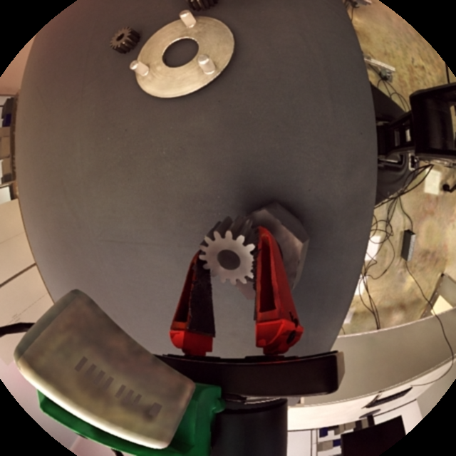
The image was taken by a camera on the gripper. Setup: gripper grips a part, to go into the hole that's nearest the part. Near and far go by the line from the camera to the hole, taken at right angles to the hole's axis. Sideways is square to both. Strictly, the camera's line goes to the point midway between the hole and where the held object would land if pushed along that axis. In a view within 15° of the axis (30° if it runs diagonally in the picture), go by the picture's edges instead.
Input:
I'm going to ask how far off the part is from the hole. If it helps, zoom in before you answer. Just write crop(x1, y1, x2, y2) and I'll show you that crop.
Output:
crop(200, 160, 360, 320)
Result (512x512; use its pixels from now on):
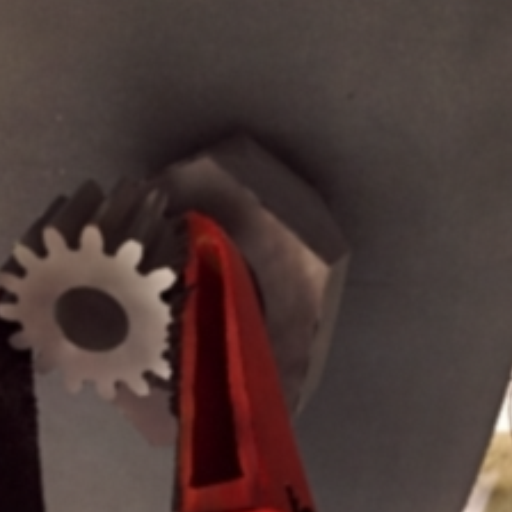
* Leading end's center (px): (122, 260)
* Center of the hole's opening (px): (180, 311)
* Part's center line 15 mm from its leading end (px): (104, 293)
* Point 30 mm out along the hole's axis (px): (120, 339)
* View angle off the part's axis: 32°
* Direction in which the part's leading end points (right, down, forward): [0.30, -0.41, 0.86]
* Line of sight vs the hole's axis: 27°
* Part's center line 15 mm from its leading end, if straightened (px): (87, 268)
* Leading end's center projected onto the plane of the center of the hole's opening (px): (145, 255)
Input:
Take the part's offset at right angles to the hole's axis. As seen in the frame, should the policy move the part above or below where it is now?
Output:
Below
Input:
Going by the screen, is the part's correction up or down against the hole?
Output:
The correction is down on the screen.
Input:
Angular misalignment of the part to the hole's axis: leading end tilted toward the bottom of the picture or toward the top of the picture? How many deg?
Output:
24° up
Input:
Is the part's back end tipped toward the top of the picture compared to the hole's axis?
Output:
No
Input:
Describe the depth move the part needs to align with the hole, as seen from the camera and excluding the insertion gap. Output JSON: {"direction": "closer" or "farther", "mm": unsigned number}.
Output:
{"direction": "closer", "mm": 4.1}
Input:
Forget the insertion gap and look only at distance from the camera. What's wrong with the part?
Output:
Too far from the camera.
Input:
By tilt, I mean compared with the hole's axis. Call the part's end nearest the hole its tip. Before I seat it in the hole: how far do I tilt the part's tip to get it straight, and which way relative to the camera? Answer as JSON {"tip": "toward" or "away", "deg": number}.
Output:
{"tip": "toward", "deg": 5}
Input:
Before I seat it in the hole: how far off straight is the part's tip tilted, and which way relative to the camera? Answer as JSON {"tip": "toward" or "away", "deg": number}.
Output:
{"tip": "away", "deg": 5}
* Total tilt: 25°
